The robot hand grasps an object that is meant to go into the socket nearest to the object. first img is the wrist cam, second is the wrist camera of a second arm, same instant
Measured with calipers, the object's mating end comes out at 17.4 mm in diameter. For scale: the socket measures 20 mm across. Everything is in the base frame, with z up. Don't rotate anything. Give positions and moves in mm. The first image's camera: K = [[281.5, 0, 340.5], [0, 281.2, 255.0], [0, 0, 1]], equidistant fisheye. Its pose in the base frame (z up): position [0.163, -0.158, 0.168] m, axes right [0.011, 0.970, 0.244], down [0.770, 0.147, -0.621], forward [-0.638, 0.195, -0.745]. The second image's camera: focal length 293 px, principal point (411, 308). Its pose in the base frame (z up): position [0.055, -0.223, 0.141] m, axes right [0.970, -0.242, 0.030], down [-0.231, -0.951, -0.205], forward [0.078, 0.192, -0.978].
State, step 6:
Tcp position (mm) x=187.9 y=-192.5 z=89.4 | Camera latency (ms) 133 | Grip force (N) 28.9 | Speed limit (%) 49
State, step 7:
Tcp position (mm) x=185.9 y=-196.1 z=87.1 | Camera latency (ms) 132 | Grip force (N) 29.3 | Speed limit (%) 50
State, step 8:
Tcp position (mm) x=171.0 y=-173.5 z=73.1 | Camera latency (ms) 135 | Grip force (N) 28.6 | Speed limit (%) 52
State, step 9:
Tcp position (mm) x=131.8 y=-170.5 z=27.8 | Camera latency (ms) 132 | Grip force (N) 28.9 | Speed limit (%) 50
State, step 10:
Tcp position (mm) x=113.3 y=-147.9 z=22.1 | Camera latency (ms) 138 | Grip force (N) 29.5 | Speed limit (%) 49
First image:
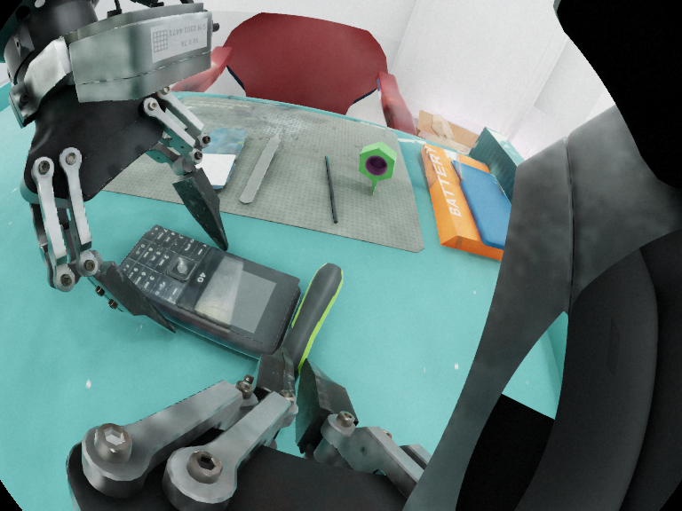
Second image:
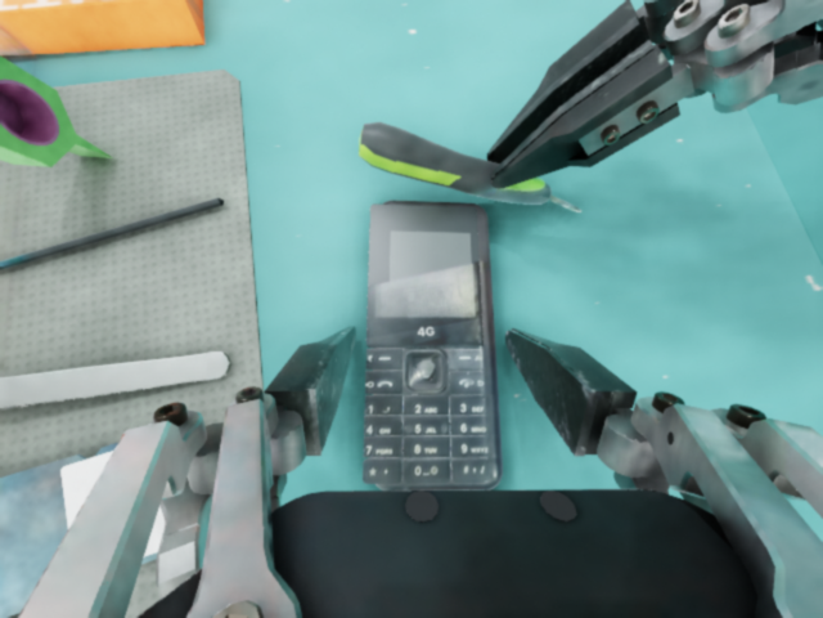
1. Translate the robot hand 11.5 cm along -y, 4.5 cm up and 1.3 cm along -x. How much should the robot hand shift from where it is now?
x=-13.0 y=-115.0 z=45.0

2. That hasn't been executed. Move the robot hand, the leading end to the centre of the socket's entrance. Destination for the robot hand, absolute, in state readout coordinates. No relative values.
x=-15.1 y=-107.7 z=22.5

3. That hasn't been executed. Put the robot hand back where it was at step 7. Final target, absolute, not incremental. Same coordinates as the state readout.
x=185.9 y=-196.1 z=87.1
